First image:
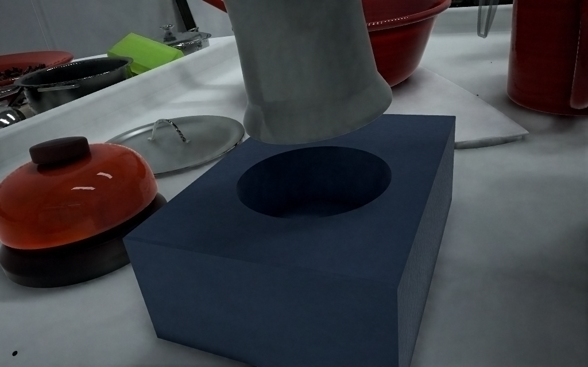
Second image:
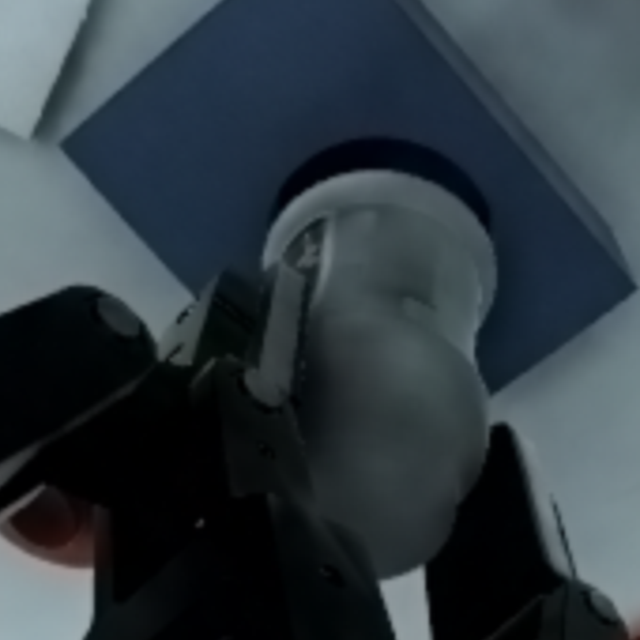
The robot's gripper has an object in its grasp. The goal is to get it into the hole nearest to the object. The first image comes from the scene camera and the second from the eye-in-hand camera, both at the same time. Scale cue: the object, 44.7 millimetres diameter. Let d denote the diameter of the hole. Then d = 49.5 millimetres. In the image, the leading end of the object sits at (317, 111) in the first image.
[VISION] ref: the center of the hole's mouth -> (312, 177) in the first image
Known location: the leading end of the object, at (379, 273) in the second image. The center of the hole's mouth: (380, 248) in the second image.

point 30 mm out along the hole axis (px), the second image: (372, 308)
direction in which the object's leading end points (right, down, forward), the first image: [0.22, 0.85, 0.48]
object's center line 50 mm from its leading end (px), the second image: (361, 434)
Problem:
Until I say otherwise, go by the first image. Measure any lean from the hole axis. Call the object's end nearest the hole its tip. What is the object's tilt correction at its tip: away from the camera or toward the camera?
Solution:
The tip needs 2° toward the camera.
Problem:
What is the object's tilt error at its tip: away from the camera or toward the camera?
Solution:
The tip is off by 2° away from the camera.
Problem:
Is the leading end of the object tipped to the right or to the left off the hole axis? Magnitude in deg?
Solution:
right, 6°
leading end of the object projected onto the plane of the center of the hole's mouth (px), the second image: (383, 232)
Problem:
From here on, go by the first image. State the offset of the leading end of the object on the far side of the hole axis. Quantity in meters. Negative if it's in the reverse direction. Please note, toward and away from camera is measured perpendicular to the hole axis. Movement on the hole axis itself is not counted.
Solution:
0.001
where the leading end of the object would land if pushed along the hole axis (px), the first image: (323, 174)
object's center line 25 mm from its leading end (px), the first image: (299, 26)
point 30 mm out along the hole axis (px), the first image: (302, 85)
